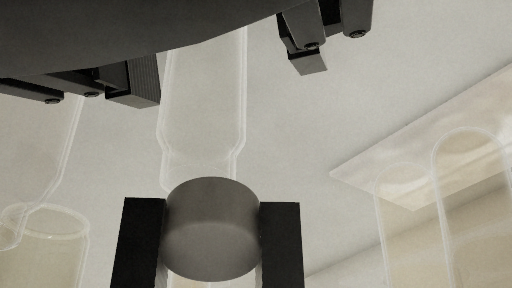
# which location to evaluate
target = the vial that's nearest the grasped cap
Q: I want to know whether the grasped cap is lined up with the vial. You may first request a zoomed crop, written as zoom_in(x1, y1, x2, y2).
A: zoom_in(140, 138, 290, 288)
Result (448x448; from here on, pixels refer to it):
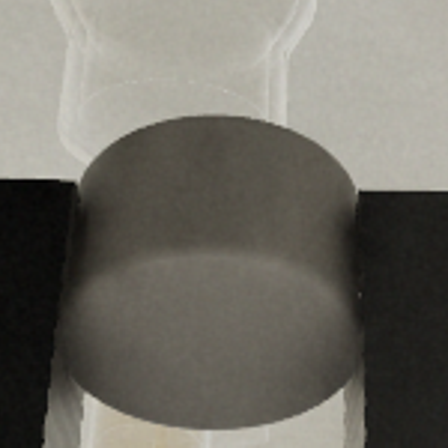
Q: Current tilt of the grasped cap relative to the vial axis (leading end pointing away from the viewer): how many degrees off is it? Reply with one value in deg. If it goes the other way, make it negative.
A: 13
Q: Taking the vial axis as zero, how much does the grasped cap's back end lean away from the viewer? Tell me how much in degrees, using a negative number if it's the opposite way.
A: -13
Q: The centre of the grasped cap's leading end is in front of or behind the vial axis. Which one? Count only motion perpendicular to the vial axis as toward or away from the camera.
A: Behind
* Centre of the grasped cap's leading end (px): [218, 207]
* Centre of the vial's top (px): [172, 153]
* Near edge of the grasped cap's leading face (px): [226, 108]
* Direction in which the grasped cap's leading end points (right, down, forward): [-0.01, -0.68, 0.74]
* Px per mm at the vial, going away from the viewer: 6.9
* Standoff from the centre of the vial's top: 3.0 mm
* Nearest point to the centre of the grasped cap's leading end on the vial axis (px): [169, 190]
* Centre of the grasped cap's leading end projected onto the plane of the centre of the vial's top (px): [219, 170]
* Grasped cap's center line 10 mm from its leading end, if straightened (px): [211, 340]
